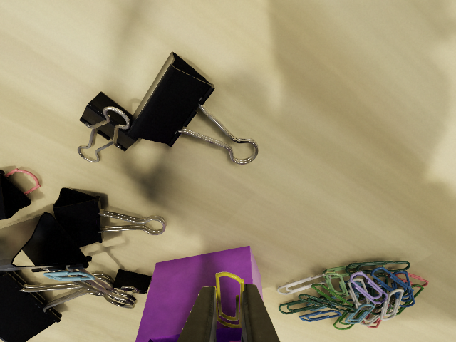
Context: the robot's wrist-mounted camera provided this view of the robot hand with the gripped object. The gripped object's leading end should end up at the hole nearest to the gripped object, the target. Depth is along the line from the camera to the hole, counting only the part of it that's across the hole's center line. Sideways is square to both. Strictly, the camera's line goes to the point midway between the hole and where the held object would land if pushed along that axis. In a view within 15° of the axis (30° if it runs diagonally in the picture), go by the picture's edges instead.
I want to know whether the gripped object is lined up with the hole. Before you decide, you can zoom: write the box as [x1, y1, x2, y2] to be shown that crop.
[160, 212, 290, 342]
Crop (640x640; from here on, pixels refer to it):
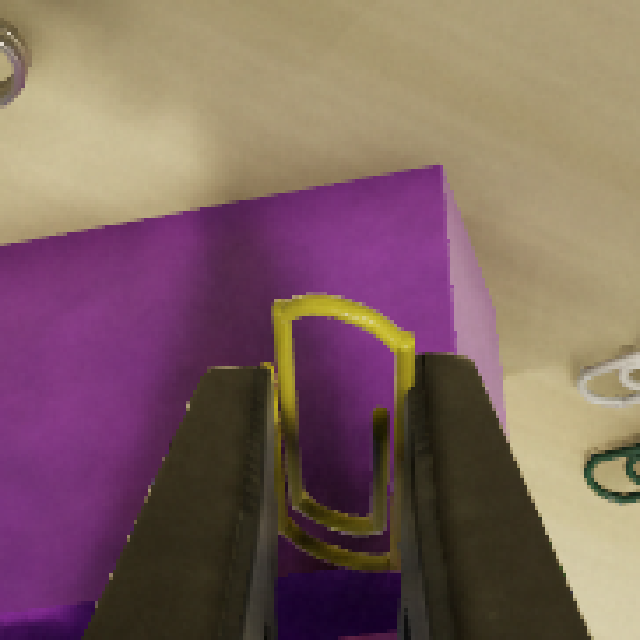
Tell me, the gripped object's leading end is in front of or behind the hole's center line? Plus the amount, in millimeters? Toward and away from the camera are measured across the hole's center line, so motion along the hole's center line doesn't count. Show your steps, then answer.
Leading end at (339, 560), hole at (318, 605)
Gap along the axis ≈ 0.9 mm
Pushed straight in, it lands at (342, 565)
Its miss has a component of 15.5 px away from the viewer
Scale that way ≈ 11.64 px/mm
Offset = 15.5 / 11.64 = 1.3 mm
Answer: behind, 1.3 mm
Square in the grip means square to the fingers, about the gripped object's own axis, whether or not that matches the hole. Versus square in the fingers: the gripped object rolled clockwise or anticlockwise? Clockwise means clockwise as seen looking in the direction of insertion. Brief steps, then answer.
Across its leading end, its midline runs from (296, 546) to (382, 574)
Square in the fingers, that would run from (294, 560) to (384, 560)
So it's rolled about 17° clockwise
Answer: clockwise
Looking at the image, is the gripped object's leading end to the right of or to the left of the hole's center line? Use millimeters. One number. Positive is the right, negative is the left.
3.3
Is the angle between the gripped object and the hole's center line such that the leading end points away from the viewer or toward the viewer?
away
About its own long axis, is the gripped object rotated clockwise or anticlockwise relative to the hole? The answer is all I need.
clockwise
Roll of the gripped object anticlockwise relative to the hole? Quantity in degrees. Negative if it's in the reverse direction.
-17
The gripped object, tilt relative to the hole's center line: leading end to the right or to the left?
left
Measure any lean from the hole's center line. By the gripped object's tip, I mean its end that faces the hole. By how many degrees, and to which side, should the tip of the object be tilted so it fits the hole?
10° to the right
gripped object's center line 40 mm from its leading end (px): (332, 310)
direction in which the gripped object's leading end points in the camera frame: [0.01, 0.77, 0.64]
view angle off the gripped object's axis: 20 deg
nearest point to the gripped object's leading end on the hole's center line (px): (315, 600)
